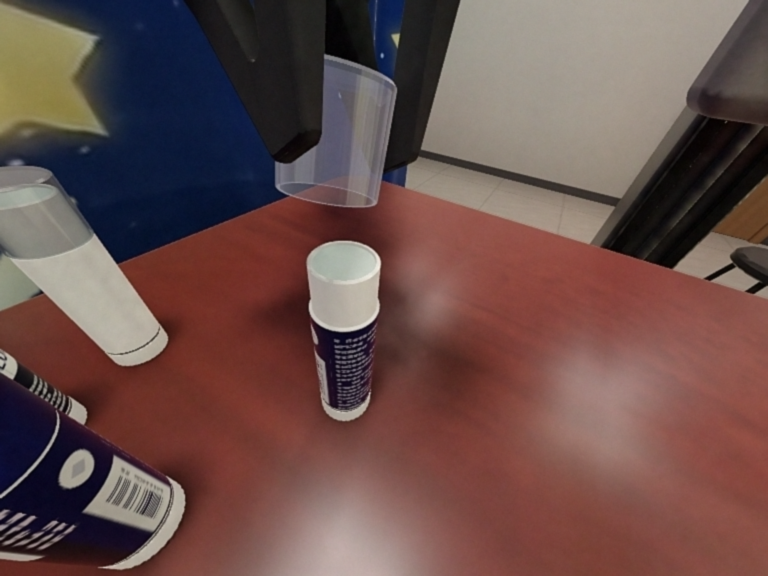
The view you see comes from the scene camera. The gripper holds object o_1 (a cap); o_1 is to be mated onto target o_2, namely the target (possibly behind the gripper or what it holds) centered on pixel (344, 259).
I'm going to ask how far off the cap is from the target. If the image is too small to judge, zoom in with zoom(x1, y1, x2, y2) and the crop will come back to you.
zoom(150, 60, 490, 400)
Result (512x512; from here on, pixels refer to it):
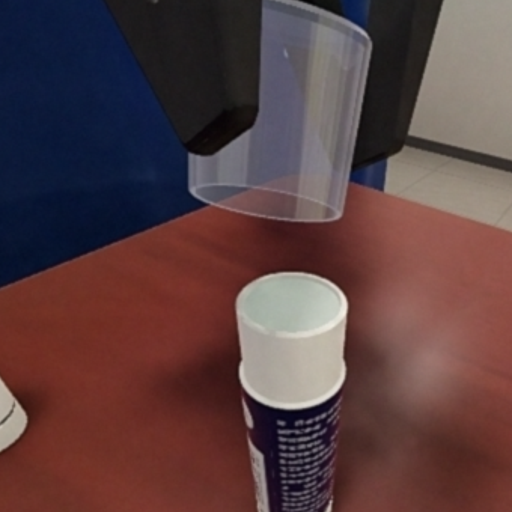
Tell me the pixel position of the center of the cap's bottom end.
(269, 201)
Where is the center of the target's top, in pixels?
(292, 300)
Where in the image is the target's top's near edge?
(294, 336)
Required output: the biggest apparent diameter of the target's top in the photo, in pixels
111 px
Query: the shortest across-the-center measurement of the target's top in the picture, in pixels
64 px
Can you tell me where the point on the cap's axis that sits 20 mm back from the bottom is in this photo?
(281, 59)
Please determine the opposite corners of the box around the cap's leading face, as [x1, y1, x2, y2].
[188, 184, 342, 222]
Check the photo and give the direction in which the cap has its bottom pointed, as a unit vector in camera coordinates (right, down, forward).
[-0.19, 0.87, 0.46]
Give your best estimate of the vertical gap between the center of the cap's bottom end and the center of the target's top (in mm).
20.5 mm
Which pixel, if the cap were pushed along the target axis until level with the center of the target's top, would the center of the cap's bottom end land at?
(274, 300)
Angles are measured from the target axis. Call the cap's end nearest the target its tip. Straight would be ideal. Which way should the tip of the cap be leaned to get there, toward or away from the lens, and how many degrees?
Away from the lens, 12°
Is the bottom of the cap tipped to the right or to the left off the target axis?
left
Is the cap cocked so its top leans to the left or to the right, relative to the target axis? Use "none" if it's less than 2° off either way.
right
